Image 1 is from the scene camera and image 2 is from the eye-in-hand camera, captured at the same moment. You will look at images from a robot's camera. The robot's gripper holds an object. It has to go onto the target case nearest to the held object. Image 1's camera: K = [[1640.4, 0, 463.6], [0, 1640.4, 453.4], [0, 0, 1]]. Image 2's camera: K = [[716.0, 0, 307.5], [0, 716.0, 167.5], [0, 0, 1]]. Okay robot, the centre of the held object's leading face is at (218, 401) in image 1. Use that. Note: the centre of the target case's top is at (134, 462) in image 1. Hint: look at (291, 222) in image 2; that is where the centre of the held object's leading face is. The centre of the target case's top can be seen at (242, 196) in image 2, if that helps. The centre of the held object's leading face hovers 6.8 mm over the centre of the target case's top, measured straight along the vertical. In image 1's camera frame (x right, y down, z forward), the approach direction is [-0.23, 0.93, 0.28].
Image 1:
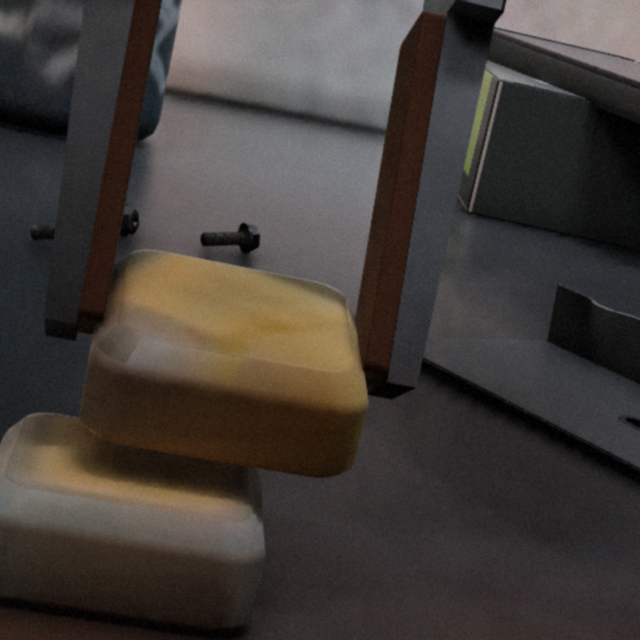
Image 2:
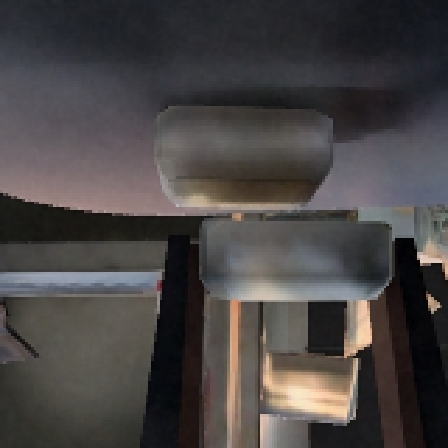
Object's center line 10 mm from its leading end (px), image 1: (233, 331)
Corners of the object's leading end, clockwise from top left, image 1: (96, 324), (339, 369), (354, 487), (74, 440)
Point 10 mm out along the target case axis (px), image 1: (148, 385)
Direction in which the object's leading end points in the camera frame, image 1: [-0.25, 0.87, 0.43]
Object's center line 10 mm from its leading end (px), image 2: (290, 275)
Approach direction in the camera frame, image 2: [-0.01, -0.97, 0.25]
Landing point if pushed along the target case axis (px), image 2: (291, 187)
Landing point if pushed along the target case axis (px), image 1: (208, 451)
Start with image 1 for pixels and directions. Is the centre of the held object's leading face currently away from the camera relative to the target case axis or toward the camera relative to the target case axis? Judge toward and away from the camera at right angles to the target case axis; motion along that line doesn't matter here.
Away
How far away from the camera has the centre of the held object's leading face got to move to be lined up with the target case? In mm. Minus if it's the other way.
-9.5
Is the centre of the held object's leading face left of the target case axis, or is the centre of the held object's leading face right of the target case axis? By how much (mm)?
Right, 8.8 mm
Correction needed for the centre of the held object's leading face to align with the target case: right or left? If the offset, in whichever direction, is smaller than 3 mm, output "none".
Left
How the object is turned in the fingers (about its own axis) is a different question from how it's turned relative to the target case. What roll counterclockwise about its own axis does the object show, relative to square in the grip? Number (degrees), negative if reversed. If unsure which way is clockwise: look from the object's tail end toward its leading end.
0
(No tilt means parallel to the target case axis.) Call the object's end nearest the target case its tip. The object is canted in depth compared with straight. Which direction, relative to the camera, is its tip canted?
Away from the camera
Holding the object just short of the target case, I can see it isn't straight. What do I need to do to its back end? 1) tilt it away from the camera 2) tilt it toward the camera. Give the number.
1
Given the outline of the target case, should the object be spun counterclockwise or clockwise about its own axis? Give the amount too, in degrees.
Clockwise, 1°
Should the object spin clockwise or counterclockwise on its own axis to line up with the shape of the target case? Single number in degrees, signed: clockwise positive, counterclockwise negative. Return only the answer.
+1
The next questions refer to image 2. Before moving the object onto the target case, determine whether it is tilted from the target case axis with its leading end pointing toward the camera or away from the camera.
Toward
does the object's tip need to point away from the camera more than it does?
yes
